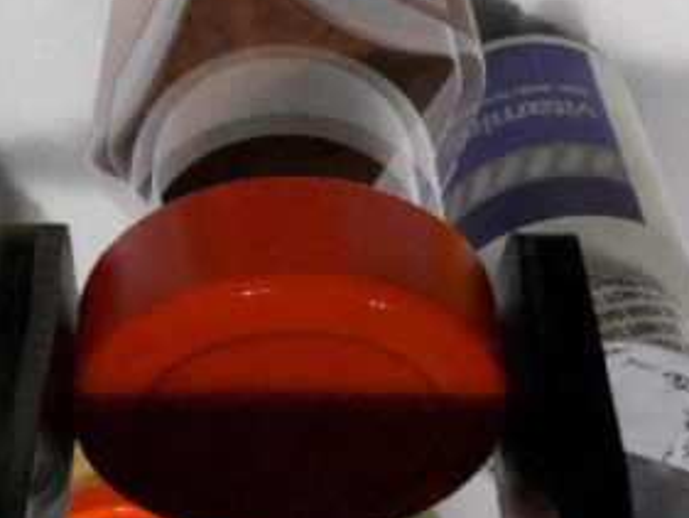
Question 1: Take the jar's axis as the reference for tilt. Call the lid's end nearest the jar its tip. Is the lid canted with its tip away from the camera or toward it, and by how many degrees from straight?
Tip toward the camera, 7°
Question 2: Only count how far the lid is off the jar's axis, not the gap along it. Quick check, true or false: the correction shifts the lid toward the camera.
False
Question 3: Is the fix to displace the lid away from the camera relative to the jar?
Yes
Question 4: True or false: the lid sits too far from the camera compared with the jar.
False
